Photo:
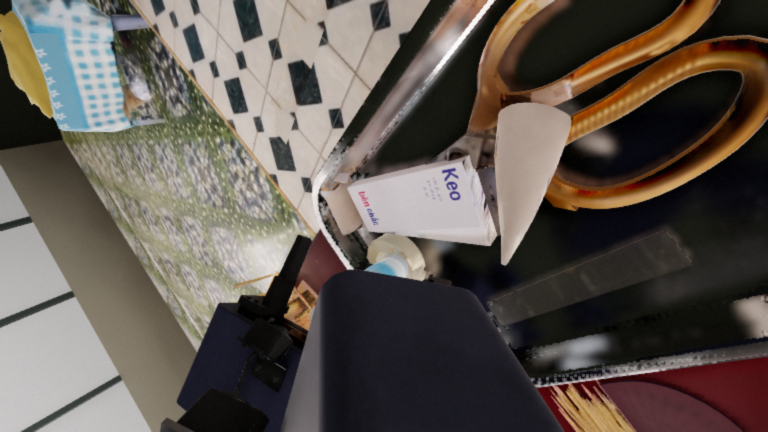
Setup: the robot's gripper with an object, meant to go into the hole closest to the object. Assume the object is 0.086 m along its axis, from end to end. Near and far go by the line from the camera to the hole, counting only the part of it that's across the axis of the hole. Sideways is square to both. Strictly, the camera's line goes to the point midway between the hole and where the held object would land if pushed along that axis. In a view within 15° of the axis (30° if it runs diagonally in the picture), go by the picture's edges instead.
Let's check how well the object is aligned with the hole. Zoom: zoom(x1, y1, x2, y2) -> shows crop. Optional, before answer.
zoom(350, 190, 460, 300)
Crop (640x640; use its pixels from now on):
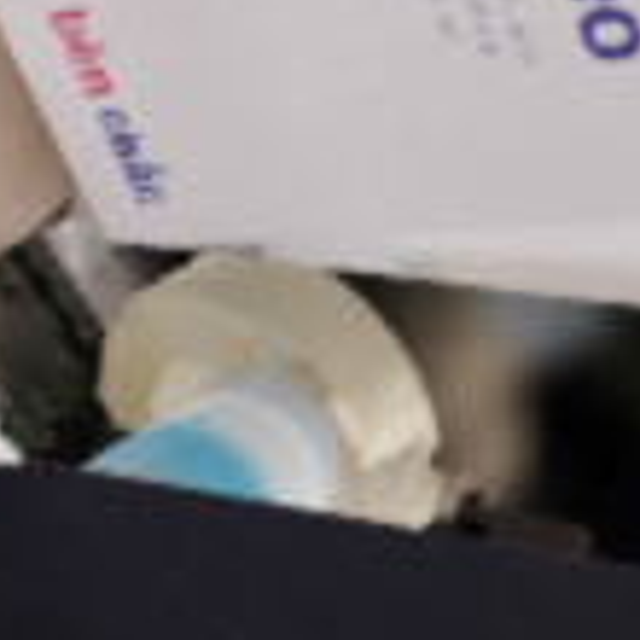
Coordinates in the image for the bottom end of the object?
(261, 457)
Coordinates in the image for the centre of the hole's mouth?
(226, 453)
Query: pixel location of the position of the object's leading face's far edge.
(204, 498)
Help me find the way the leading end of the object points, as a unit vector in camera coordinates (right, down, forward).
[0.46, -0.18, 0.87]
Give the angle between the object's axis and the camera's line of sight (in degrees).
32.5
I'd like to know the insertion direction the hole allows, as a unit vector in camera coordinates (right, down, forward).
[0.65, -0.36, 0.67]
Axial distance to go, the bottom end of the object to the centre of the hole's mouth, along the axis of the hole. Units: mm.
10 mm
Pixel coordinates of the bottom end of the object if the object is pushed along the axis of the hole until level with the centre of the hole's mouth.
(307, 423)
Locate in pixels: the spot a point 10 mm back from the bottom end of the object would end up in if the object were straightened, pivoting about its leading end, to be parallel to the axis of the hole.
(210, 494)
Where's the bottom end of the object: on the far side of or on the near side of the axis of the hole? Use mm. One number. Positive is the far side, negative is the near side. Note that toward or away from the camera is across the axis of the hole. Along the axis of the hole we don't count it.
-17
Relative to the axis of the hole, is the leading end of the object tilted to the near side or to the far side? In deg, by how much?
18.2° to the far side
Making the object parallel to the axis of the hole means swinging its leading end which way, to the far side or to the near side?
Near side
